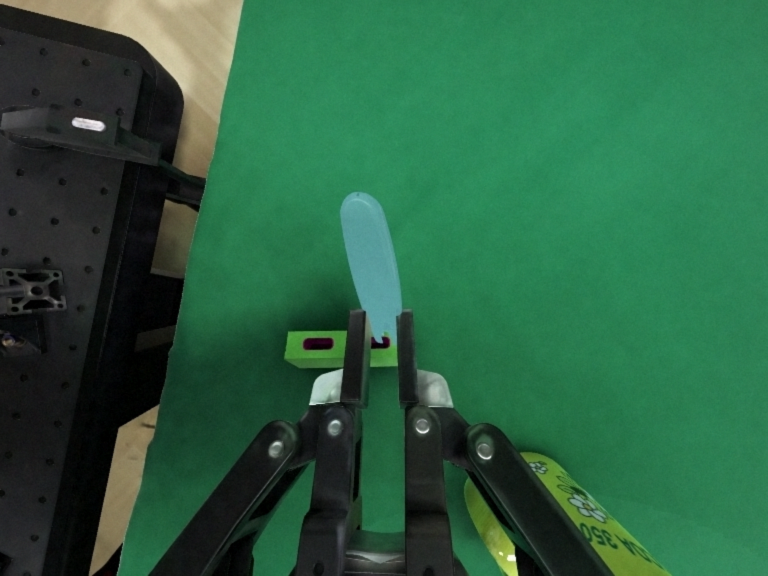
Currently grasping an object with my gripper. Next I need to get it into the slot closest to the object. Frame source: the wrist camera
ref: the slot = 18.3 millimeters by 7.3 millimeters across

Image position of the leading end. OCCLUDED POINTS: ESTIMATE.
(388, 339)

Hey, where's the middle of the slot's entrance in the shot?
(375, 342)

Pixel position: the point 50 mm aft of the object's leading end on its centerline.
(382, 310)

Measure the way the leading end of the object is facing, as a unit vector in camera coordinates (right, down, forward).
[0.07, 0.44, 0.89]

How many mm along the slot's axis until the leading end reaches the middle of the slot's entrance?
Hard to tell from nearly end-on: roughly 5 to 23 mm. A look from the side would settle it.

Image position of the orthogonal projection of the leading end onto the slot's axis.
(374, 338)

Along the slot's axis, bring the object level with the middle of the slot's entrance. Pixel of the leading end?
(387, 343)

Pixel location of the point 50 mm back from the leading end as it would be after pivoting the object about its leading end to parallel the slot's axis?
(392, 308)

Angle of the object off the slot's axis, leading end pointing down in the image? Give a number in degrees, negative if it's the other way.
-1

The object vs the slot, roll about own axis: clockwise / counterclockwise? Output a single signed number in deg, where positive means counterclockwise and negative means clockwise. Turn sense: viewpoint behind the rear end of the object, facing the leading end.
-11

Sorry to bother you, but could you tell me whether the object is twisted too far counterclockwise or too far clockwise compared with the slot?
Clockwise

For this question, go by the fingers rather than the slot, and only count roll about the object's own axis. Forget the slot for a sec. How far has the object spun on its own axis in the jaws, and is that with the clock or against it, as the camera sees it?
10 degrees with the clock

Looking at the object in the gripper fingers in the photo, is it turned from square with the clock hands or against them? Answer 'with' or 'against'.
with

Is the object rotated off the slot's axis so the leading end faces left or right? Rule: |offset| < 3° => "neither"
Right

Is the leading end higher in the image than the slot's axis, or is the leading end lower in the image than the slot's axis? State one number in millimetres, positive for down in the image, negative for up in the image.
0.7
